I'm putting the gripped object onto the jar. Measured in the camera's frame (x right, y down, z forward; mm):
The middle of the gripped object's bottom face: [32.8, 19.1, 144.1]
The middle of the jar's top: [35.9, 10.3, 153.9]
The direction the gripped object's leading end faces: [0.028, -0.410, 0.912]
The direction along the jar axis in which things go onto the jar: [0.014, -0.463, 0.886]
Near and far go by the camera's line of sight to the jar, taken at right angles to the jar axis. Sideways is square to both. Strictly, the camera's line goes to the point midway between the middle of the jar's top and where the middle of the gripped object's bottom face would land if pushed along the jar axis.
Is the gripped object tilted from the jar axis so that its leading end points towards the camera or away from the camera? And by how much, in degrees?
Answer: 3 deg away
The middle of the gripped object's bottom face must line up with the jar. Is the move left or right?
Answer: right
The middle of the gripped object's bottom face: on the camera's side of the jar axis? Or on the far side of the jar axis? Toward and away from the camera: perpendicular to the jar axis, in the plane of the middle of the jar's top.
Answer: far side
